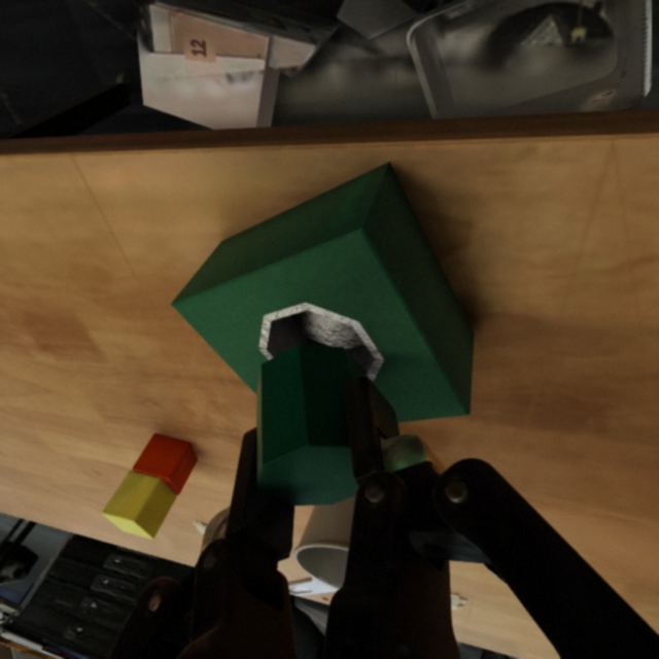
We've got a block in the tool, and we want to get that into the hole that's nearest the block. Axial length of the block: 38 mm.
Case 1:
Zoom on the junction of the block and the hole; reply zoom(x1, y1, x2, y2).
zoom(210, 270, 450, 510)
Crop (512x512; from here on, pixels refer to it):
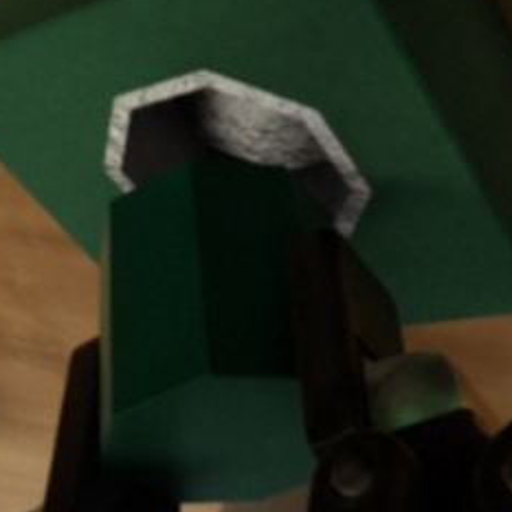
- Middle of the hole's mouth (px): (231, 179)
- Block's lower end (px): (214, 236)
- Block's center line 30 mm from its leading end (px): (232, 396)
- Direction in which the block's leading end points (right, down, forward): [-0.12, -0.70, 0.70]
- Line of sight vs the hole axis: 50.2°
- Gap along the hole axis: 9 mm
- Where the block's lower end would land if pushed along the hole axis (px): (229, 197)
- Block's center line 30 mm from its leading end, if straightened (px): (154, 390)
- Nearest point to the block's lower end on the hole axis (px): (215, 218)
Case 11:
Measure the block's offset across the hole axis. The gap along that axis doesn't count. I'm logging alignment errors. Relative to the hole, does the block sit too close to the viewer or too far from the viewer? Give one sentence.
It sits too far from the viewer.
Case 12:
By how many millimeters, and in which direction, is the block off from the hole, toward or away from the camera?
5 mm away from the camera
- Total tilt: 22.2°
